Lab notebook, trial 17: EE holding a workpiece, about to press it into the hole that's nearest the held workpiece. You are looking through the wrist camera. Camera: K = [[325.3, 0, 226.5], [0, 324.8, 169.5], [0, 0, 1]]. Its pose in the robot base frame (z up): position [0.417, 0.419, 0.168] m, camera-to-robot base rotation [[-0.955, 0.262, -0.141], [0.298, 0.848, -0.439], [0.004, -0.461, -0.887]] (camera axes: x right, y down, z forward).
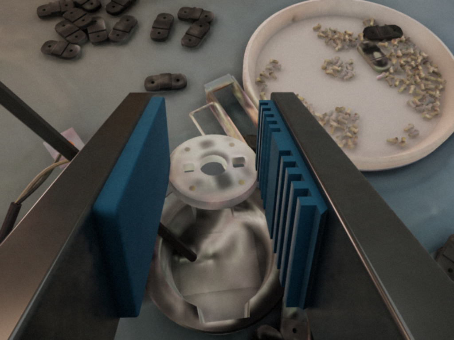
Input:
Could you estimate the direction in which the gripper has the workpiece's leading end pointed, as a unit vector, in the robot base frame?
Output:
[0.09, 0.23, -0.97]
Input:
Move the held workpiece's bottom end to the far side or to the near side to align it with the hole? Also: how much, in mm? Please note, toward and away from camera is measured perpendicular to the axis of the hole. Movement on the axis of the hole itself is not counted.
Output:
near side, 14.9 mm
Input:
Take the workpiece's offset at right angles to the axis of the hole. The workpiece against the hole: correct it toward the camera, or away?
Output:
toward the camera
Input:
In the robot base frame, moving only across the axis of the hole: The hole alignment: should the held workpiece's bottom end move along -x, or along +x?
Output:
+x
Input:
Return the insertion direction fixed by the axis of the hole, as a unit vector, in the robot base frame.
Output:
[0.00, 0.00, -1.00]
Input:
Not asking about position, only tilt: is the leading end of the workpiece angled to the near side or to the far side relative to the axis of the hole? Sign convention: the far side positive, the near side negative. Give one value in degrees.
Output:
-14.1
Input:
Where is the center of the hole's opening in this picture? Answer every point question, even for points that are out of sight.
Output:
(217, 246)
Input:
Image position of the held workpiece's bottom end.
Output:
(213, 171)
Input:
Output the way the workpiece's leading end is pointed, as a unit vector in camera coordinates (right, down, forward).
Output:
[-0.02, 0.66, 0.75]
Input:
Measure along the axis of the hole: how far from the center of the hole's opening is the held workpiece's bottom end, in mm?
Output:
Unclear when looking along the axis: roughly 16 to 28 mm. A look from the side would settle it.
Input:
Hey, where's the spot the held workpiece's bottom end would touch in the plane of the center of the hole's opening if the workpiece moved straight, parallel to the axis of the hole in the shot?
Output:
(215, 203)
